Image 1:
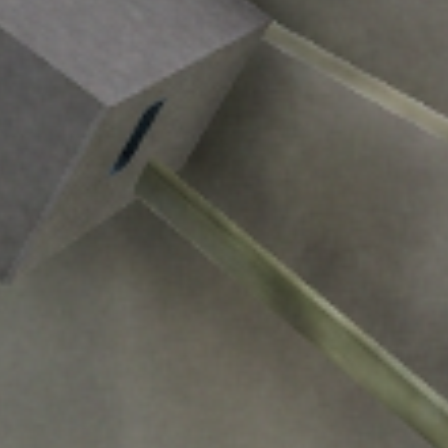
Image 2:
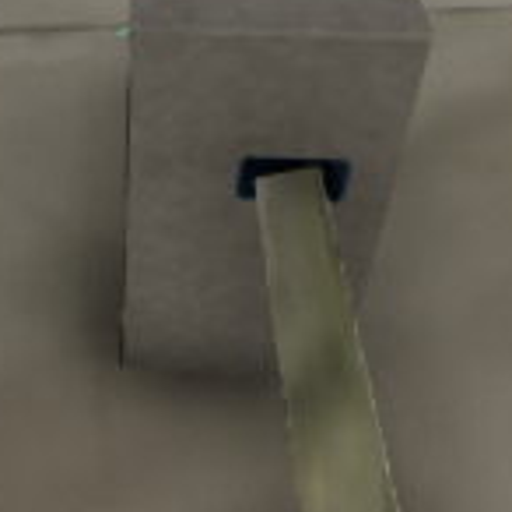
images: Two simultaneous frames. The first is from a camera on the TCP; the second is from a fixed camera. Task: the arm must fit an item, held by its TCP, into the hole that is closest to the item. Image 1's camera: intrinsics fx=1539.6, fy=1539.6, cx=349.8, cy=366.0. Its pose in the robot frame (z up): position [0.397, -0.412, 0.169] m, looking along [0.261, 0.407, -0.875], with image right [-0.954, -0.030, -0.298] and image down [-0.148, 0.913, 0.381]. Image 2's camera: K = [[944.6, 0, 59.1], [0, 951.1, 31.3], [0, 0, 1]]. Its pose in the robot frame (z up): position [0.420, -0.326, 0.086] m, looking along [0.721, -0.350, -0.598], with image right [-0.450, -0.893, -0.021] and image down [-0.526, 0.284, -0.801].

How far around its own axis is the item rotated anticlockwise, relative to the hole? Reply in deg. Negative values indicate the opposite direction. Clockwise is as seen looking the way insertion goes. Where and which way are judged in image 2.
+18
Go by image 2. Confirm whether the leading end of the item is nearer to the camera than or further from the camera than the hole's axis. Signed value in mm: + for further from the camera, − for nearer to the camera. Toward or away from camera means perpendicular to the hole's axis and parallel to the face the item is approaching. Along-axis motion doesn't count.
-3.7
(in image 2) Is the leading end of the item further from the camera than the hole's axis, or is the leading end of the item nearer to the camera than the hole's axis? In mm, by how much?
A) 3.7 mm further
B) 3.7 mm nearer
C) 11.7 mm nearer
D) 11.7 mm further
B
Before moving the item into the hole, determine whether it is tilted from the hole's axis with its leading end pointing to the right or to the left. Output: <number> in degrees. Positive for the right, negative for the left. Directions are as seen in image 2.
-1
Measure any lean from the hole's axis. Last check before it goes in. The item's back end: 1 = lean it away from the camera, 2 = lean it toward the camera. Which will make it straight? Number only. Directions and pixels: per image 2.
1
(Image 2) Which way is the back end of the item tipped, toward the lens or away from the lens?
Toward the lens
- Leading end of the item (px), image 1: x=143, y=175
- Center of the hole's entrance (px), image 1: x=136, y=137
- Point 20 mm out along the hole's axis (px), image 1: x=292, y=253
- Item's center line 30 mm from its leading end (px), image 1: x=369, y=365
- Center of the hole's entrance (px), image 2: x=292, y=179
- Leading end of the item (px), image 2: x=287, y=178
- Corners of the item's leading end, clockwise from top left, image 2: x=253, y=178, x=319, y=165, x=322, y=178, x=257, y=190
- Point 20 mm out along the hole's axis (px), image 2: x=328, y=394
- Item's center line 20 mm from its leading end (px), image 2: x=326, y=388
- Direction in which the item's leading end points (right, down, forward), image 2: [0.09, -0.51, 0.85]
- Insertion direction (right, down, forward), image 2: [0.08, -0.60, 0.80]
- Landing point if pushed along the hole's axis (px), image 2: x=283, y=148
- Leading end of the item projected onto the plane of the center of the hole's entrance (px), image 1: x=116, y=155
